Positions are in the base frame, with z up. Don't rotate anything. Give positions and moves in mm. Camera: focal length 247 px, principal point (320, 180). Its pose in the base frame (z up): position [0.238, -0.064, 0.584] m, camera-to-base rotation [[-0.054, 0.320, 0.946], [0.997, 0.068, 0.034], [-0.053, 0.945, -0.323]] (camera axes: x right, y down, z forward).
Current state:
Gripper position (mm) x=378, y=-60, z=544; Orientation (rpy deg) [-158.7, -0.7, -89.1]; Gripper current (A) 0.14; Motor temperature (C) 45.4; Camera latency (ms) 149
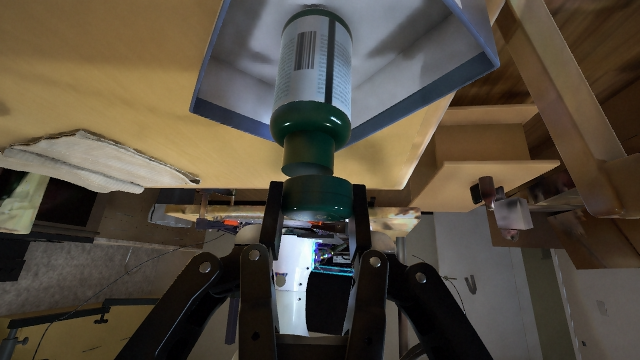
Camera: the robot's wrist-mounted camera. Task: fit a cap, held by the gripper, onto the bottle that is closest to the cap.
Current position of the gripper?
x=378, y=-60, z=544
